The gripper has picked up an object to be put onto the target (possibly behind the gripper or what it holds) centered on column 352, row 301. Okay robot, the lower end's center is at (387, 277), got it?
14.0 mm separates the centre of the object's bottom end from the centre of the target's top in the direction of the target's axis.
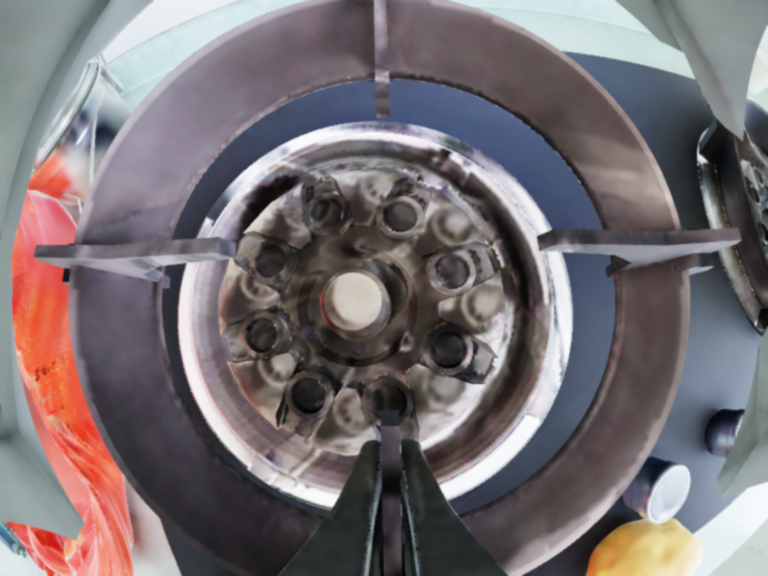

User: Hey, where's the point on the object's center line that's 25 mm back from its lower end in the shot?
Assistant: (387, 260)
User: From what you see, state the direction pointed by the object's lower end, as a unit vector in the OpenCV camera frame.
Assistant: [0.02, 0.19, 0.98]
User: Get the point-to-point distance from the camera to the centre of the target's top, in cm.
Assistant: 14.9 cm
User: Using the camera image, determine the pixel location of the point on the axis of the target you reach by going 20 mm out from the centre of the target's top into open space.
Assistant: (345, 293)
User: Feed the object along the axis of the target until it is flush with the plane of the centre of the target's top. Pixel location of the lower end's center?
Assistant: (388, 283)
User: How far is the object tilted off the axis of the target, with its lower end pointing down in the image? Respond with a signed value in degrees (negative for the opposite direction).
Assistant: 0
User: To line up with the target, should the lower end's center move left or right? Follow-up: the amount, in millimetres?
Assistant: 16.1 mm left
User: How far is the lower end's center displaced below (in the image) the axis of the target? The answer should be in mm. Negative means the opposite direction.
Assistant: -7.8
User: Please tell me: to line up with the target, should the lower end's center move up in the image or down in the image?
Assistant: Down
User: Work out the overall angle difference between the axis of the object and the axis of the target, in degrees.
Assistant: 1
